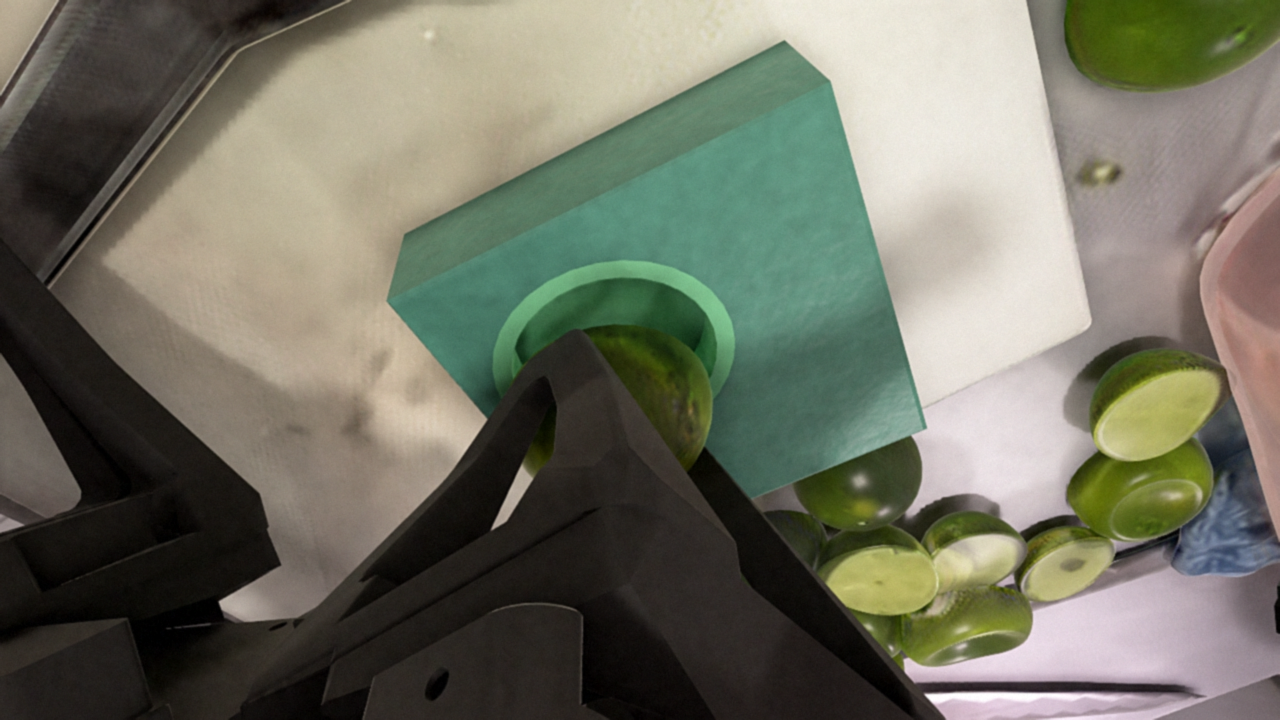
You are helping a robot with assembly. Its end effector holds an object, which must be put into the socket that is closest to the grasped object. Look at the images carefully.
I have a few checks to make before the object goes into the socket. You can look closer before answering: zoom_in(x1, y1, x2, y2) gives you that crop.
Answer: zoom_in(360, 160, 810, 610)
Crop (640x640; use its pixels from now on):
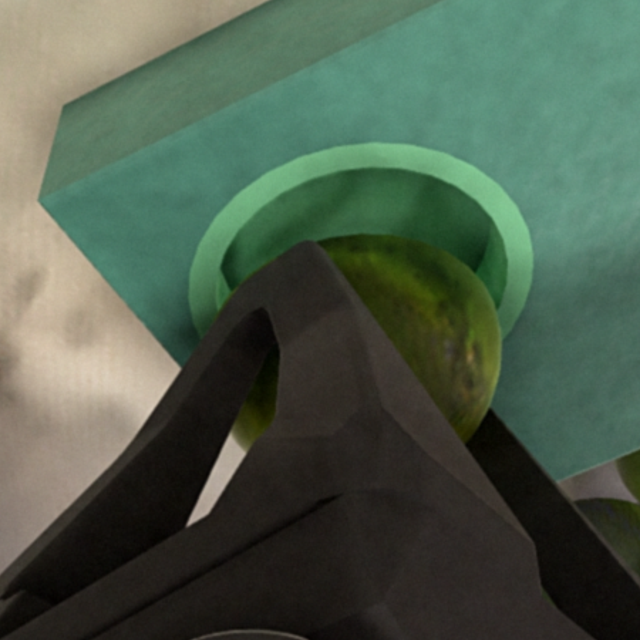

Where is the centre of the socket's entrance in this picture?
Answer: (363, 289)

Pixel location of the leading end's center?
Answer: (354, 350)

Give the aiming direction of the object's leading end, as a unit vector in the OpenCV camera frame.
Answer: [-0.13, -0.59, 0.79]

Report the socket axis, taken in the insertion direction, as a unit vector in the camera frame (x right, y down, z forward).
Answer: [-0.13, -0.61, 0.78]

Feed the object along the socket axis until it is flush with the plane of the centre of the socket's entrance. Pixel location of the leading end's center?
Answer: (349, 320)

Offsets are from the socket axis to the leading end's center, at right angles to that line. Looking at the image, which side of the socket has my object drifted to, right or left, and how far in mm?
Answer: Left, 3.0 mm

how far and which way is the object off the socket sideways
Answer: 3.0 mm left

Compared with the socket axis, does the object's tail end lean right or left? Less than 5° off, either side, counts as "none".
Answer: none

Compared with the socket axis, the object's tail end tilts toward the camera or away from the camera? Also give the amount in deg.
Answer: toward, 1°

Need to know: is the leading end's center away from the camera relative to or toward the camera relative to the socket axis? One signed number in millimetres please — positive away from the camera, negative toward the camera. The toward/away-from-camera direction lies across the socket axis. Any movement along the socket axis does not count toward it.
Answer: 5.9
